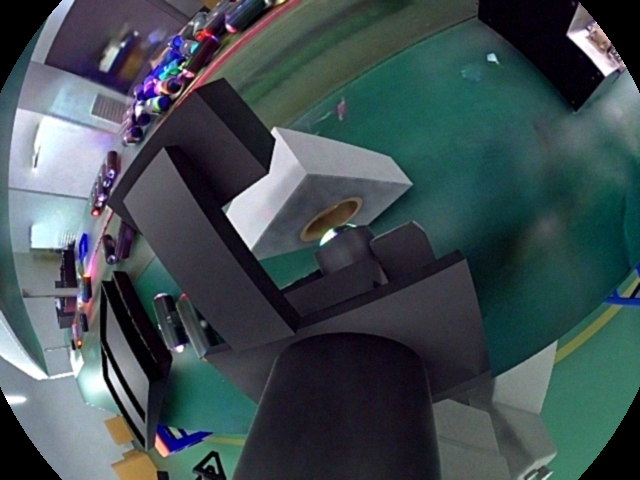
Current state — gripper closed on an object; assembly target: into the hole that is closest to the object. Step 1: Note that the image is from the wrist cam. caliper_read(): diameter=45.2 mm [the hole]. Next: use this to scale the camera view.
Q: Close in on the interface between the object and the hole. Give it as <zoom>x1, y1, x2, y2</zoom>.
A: <zoom>260, 170, 380, 290</zoom>
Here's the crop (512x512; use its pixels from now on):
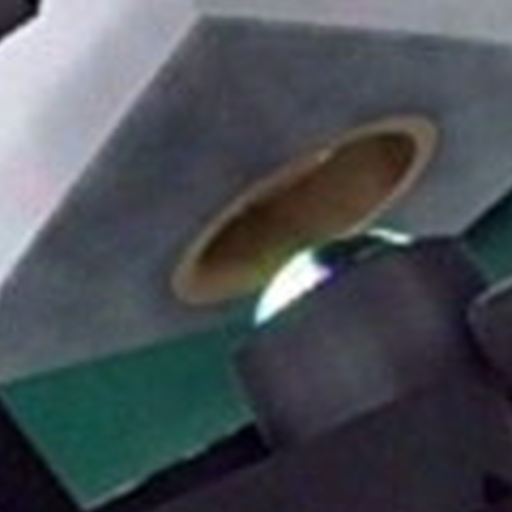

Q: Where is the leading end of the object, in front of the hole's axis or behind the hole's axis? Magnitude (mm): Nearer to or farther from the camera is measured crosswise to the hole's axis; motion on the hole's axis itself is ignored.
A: Unclear from this view: somewhere between 11 mm in front and 0 mm. I'd look again from closer, or from another side.

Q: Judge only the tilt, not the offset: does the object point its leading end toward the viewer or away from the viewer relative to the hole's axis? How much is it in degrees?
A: Away, 1°
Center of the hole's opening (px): (307, 215)
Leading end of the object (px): (317, 252)
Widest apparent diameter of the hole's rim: 261 px
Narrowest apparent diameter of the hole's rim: 82 px
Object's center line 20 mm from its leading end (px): (374, 355)
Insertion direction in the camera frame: [-0.51, -0.82, 0.27]
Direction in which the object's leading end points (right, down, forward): [-0.44, -0.85, 0.28]
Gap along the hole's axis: 7 mm
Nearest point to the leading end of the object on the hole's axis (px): (329, 249)
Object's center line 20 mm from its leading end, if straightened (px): (381, 351)
